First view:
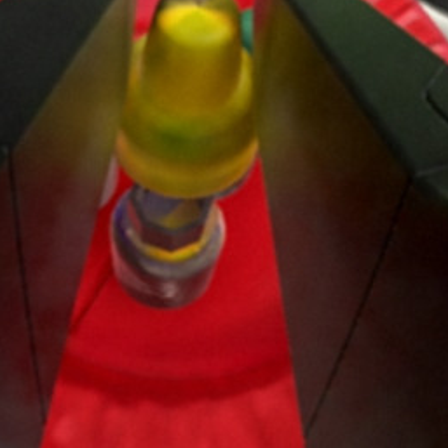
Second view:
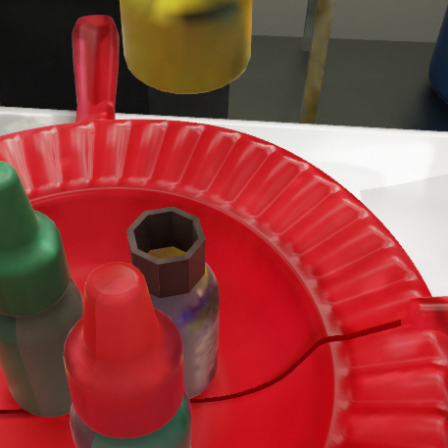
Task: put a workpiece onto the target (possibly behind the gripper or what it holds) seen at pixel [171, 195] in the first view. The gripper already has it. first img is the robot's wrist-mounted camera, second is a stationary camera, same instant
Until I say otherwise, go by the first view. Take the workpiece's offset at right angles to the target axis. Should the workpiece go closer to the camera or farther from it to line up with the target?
Farther
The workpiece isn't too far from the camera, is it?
No, it isn't.
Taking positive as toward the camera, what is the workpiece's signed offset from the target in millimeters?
+5.4 mm
